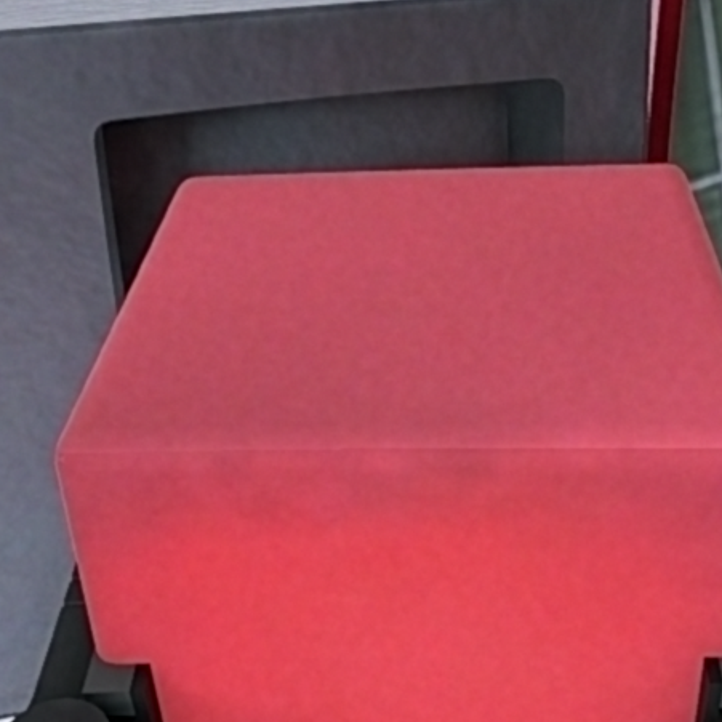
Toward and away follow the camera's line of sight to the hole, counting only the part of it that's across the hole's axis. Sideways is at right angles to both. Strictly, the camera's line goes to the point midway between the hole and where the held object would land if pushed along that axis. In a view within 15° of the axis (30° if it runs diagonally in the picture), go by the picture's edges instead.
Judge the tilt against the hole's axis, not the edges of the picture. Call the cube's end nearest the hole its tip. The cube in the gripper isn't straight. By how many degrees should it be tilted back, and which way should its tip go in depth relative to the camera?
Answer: 3°, tip away from the camera

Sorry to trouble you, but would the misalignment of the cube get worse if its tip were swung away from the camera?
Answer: No

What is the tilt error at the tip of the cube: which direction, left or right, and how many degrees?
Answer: Right, 16°

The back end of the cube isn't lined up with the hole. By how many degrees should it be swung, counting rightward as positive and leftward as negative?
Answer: +16°

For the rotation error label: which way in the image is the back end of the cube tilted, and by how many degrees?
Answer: Left, 16°

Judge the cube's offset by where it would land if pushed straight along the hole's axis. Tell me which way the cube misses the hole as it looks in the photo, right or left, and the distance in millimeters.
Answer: Right, 8.1 millimeters
